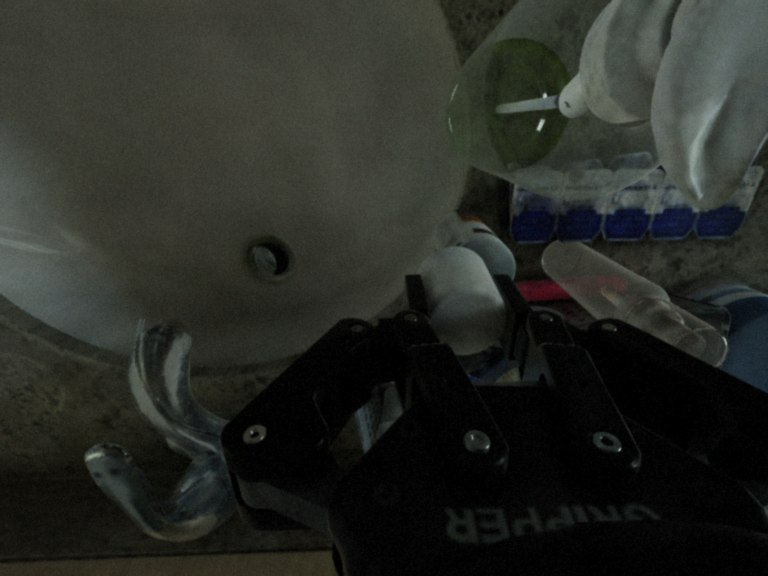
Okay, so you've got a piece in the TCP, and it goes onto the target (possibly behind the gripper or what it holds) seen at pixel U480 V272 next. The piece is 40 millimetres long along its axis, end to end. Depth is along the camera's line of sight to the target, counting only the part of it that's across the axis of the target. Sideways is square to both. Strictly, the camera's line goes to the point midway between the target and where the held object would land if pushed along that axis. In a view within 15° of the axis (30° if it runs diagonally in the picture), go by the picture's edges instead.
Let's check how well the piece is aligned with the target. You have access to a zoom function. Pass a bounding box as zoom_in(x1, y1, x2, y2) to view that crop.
zoom_in(370, 160, 600, 390)
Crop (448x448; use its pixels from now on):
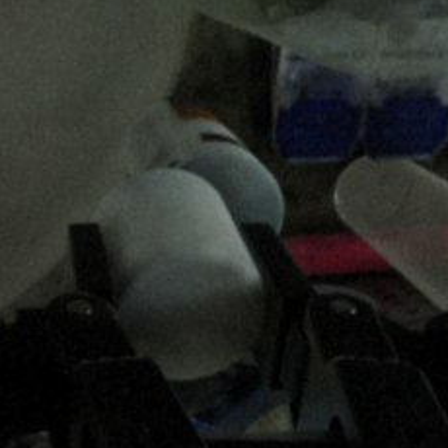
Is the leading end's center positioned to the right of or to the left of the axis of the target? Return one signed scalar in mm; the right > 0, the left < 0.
-14.2
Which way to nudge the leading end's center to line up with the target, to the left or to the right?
Right
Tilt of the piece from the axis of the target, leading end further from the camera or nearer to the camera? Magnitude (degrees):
Nearer, 6°
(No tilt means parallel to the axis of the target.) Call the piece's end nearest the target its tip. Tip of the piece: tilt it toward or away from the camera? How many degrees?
Away, 6°
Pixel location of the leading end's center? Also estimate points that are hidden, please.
(158, 230)
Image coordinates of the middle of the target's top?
(215, 219)
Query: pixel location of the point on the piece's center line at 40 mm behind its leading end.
(185, 320)
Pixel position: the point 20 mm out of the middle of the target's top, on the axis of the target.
(232, 249)
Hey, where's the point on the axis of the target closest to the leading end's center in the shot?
(218, 225)
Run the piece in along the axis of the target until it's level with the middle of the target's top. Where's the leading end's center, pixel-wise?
(156, 225)
